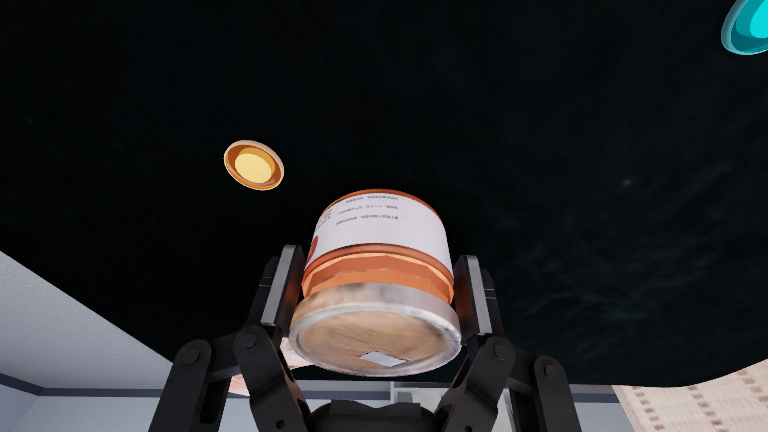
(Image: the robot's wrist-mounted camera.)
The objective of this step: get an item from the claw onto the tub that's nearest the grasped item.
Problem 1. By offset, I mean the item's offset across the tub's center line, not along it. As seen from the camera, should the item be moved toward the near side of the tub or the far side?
near
